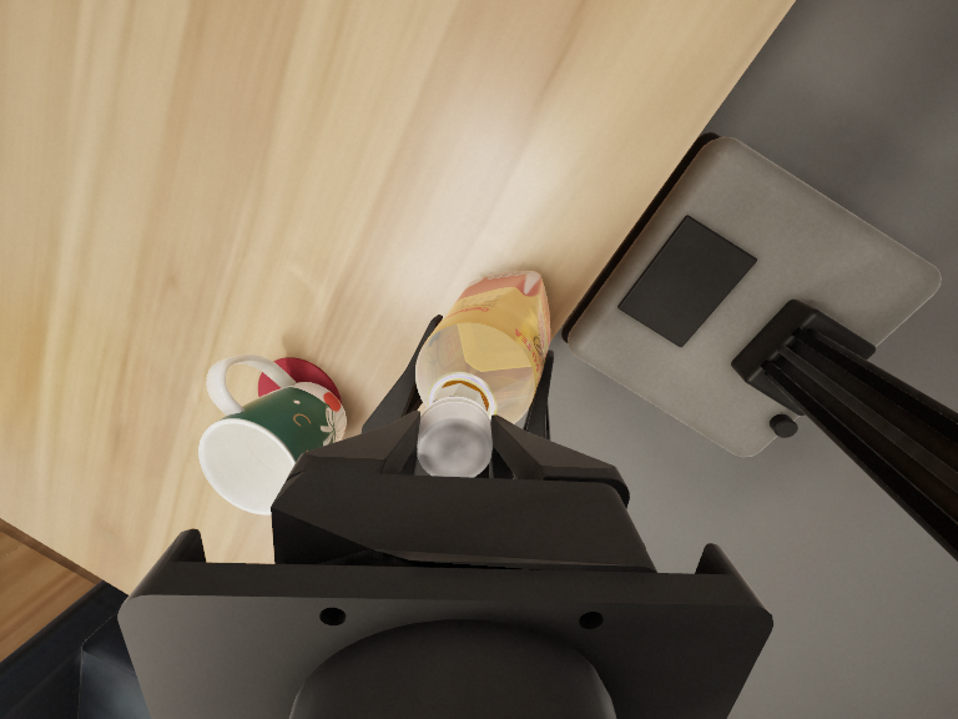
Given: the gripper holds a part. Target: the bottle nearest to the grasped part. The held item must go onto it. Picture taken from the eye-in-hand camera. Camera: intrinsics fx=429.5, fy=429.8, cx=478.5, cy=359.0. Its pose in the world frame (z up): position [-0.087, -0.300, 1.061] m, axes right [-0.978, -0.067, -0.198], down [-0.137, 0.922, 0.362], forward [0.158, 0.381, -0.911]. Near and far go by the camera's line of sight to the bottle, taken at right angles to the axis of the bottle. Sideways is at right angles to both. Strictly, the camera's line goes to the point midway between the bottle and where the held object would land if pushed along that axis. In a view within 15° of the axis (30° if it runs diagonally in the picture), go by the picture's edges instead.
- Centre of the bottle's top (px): [453, 421]
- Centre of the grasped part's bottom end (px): [454, 429]
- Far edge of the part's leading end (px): [440, 459]
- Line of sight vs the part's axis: 30°
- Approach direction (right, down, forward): [0.20, -0.36, 0.91]
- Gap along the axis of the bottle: 5.8 mm
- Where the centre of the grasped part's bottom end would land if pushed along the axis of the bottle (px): [458, 422]
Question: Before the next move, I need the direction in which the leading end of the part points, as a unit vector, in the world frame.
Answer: [0.25, 0.03, -0.97]
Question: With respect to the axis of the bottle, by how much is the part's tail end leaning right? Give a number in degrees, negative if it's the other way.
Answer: 13
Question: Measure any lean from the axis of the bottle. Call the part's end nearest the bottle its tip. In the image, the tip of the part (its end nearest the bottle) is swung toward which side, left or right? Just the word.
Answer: left
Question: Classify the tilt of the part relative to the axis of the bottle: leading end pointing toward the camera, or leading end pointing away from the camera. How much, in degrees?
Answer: 7° away
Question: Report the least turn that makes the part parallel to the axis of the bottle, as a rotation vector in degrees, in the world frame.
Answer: [-1, 15, 0]
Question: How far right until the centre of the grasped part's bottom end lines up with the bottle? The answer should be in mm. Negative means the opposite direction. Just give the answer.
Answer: -2.1
